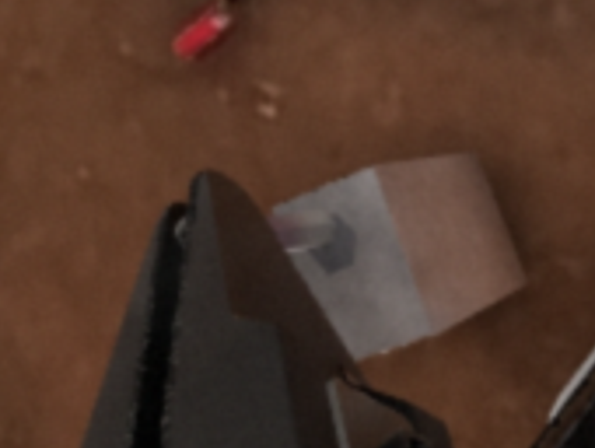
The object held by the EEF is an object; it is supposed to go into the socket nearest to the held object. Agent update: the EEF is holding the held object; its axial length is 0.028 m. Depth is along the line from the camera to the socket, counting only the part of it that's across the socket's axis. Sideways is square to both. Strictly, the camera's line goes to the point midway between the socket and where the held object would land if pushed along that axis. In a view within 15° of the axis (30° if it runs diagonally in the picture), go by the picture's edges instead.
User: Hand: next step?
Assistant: Swing the object's back end 2° toward the bottom of the picture, pivoting on its leading end. Move the object 2.0 mm toward the bottom of the picture. Then slide it straight in.

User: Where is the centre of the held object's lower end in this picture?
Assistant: (319, 228)

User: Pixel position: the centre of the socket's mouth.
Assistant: (331, 242)

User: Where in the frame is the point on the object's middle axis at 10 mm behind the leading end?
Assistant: (282, 233)

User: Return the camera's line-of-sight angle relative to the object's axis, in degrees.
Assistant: 27°

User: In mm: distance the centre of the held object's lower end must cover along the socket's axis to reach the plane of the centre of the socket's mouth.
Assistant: 2.5 mm

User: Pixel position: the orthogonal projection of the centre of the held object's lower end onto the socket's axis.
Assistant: (323, 245)

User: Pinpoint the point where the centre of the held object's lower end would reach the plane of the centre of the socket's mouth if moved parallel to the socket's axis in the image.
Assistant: (328, 226)

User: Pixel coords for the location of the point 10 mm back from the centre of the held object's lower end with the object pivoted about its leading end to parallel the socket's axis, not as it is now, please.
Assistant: (282, 237)
